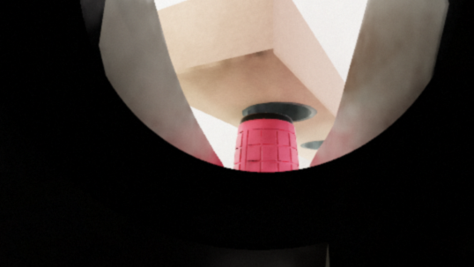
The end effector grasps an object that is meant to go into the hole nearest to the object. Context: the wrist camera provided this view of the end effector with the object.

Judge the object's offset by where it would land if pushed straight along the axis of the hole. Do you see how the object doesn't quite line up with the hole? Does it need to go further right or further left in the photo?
It needs to go further right.
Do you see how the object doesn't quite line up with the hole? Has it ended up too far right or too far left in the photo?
It's ended up too far left.
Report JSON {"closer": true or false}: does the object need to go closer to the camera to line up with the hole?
{"closer": false}
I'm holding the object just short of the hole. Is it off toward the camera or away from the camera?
It's off toward the camera.
